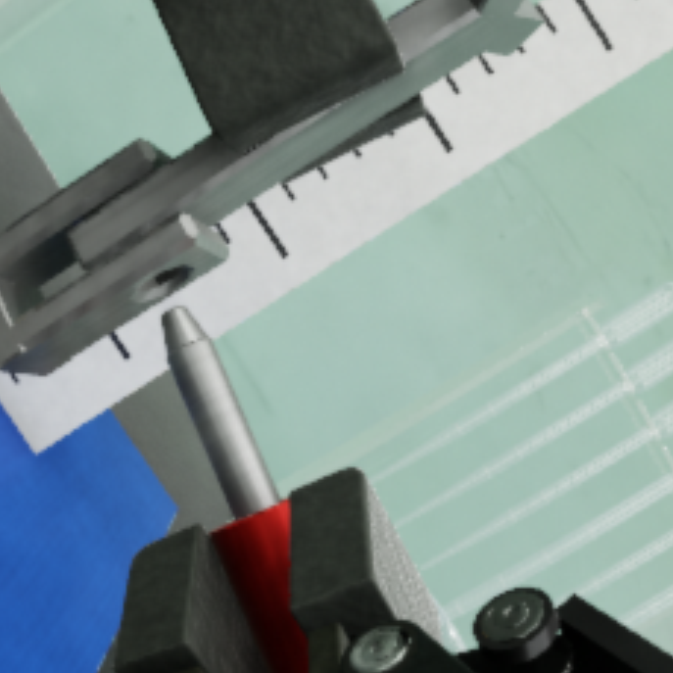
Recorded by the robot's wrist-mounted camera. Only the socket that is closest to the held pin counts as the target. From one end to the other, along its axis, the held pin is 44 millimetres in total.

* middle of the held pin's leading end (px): (172, 309)
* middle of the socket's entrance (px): (162, 283)
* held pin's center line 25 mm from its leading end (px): (271, 541)
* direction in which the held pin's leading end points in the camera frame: [-0.39, -0.91, 0.12]
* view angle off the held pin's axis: 79 degrees
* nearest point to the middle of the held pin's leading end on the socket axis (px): (178, 314)
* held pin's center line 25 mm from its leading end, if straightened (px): (289, 533)
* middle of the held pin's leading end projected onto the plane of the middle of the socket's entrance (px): (155, 277)

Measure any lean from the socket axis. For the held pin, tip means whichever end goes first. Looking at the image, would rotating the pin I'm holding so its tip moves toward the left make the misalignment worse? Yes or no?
No

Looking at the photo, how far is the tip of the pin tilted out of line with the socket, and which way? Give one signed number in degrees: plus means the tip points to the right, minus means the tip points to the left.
4°

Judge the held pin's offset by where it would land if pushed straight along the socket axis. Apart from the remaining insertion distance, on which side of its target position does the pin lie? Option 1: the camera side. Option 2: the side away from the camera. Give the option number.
1

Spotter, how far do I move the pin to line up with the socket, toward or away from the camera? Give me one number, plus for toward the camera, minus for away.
-2.5 mm

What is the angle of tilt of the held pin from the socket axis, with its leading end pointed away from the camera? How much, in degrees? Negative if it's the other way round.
-5

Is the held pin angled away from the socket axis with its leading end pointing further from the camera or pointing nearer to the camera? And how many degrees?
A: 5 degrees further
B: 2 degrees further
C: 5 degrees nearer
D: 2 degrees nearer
C
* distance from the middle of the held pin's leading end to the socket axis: 2.5 mm
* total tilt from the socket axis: 7 degrees
